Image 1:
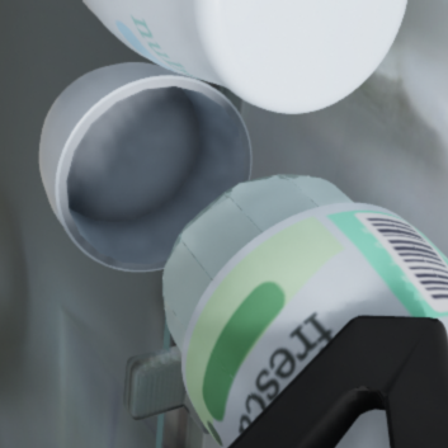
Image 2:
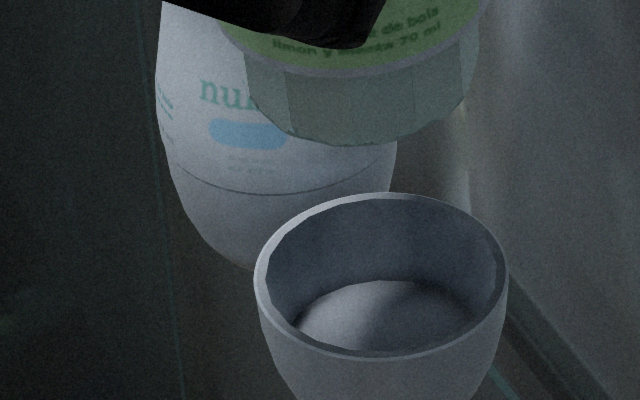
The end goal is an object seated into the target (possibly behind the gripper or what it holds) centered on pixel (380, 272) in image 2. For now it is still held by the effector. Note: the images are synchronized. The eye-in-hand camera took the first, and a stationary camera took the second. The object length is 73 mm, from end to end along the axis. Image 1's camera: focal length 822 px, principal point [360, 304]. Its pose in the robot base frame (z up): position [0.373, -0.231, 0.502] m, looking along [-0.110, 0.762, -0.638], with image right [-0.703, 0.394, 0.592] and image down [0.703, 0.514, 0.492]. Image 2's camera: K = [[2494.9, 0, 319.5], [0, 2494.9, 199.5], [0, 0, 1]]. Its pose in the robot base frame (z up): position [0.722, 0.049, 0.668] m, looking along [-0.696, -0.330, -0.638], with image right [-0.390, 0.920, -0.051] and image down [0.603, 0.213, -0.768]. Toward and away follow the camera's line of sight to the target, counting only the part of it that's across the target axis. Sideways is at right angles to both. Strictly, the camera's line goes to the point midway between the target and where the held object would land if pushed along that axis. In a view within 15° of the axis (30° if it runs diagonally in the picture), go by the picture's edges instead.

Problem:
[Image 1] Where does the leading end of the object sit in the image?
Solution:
[264, 269]

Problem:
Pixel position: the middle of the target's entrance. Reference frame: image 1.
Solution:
[161, 179]

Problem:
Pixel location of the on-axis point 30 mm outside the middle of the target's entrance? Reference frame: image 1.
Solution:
[218, 231]

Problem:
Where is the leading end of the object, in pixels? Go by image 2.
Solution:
[360, 67]

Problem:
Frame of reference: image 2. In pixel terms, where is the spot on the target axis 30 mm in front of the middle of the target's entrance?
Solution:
[375, 160]

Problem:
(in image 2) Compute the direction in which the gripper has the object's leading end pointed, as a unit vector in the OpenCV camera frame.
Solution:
[0.09, 0.72, 0.69]

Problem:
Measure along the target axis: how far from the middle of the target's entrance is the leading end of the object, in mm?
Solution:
52 mm

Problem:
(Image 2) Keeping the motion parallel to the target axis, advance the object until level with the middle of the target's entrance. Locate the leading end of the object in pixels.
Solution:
[370, 268]

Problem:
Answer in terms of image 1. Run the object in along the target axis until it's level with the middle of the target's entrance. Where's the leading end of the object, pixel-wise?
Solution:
[156, 172]

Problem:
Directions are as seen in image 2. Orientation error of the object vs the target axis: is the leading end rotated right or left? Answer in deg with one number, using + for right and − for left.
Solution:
2

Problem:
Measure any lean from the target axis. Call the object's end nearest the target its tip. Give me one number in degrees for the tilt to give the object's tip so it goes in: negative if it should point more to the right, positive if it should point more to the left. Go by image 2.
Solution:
+2°

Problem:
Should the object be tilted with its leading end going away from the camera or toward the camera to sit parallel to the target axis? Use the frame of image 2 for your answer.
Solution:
Toward

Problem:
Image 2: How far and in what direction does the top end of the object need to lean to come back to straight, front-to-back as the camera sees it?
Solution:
4° away from the camera

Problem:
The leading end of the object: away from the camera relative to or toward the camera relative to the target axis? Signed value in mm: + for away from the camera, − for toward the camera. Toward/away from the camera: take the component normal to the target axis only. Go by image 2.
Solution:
1

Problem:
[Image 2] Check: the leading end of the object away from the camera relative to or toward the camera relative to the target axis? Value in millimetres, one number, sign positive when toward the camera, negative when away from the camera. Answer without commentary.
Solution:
-1
